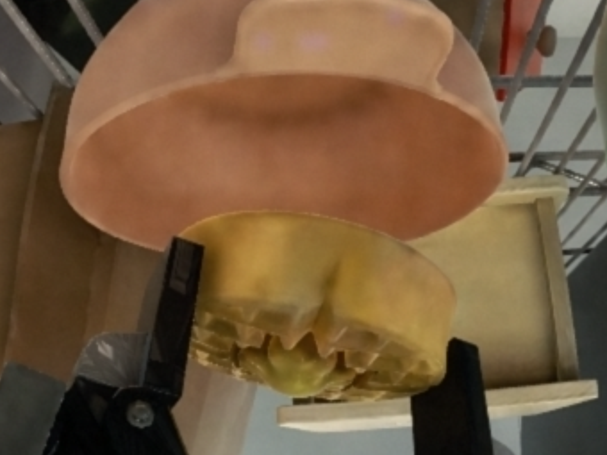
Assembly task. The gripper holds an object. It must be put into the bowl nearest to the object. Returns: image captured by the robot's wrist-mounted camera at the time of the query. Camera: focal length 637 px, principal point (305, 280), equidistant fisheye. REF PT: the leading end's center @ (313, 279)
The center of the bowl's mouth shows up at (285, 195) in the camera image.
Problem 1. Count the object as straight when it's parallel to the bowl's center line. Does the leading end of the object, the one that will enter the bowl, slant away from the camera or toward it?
away

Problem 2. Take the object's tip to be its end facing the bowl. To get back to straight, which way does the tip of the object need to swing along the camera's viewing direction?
Toward the camera

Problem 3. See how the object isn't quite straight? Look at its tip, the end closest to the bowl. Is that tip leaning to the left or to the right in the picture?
Right

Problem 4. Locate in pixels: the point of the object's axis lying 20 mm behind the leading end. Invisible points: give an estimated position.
(299, 353)

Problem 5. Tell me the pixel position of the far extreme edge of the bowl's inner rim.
(291, 259)

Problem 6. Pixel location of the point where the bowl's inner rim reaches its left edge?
(80, 209)

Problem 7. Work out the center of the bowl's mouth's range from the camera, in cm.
17.1 cm

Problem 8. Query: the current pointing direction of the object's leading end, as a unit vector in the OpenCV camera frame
[0.18, -0.90, 0.40]

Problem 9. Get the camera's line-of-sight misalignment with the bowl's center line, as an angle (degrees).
67

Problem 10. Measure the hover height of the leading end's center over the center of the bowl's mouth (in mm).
24

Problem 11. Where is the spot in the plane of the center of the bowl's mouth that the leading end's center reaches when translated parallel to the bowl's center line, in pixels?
(308, 195)
